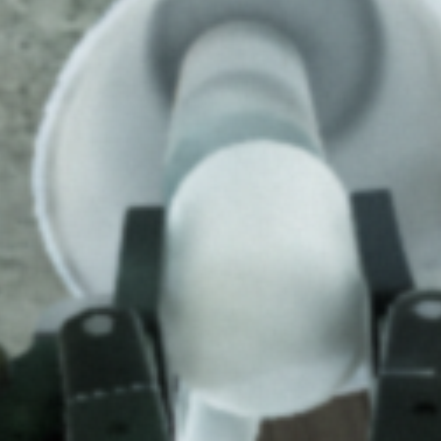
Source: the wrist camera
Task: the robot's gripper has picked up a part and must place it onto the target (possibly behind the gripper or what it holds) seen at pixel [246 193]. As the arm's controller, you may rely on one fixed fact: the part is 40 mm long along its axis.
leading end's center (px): (259, 224)
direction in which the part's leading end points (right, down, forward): [-0.04, -0.45, 0.89]
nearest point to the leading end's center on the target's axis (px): (248, 227)
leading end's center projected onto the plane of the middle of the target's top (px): (257, 190)
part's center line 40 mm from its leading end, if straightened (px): (266, 323)

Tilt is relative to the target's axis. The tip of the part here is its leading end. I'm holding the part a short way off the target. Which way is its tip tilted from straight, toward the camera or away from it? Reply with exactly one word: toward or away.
toward

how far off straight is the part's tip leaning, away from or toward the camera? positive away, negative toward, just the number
-3°

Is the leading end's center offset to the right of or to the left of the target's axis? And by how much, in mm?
right, 2.1 mm
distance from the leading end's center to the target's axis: 2.2 mm
